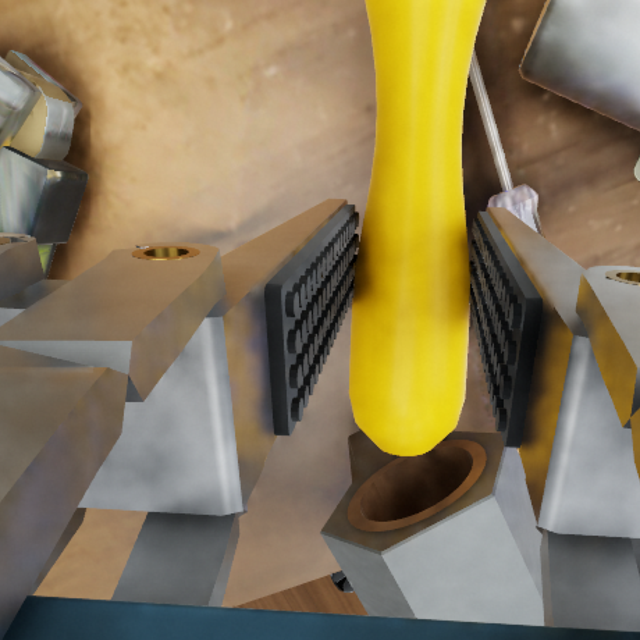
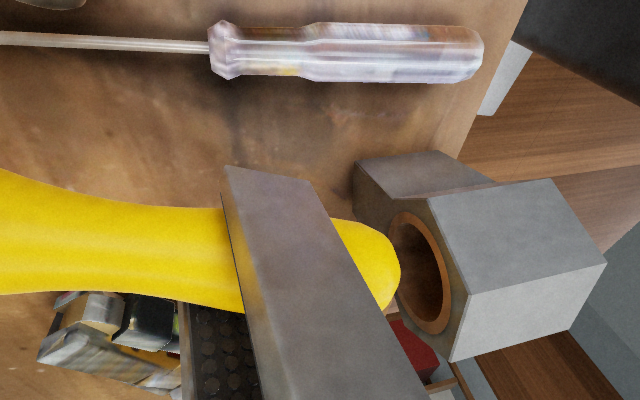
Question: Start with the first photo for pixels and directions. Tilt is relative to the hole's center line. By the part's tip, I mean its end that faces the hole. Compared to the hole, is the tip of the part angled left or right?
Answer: Left.

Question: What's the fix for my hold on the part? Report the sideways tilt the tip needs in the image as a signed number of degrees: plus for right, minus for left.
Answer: 26°

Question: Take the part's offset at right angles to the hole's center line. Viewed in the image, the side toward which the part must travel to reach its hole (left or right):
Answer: Left

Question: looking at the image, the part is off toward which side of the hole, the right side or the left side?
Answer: the right side

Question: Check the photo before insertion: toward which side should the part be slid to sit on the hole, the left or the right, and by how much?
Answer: The left, 2.0 mm

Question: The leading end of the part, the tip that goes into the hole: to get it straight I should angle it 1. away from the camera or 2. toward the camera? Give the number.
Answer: 2

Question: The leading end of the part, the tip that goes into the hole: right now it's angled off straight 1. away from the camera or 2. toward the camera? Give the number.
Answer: 1
